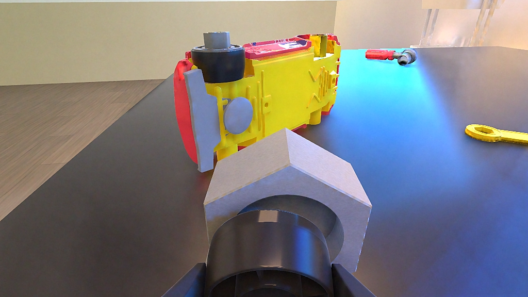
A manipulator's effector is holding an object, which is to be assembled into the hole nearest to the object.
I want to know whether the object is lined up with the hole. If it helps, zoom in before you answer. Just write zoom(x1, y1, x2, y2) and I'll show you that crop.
zoom(100, 17, 380, 297)
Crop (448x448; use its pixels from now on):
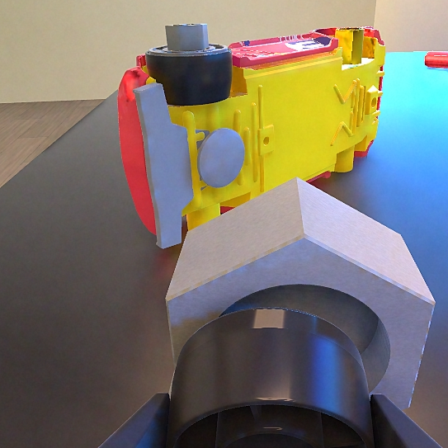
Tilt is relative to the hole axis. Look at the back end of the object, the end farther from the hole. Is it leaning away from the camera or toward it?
Away
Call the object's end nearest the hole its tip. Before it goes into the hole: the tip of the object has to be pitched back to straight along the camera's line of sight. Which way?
Away from the lens
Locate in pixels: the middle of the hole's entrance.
[296, 358]
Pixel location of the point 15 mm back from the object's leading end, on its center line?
[269, 427]
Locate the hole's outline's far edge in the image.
[297, 419]
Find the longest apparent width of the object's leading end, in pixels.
183 px
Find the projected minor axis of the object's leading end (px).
119 px
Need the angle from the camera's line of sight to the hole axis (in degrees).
47.0°
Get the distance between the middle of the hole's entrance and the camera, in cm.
12.1 cm
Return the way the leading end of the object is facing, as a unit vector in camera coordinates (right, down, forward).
[0.01, -0.53, 0.85]
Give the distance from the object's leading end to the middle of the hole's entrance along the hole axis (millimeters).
4.2 mm
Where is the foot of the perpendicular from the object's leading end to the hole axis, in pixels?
[297, 371]
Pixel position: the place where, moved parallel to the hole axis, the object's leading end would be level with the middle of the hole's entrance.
[269, 358]
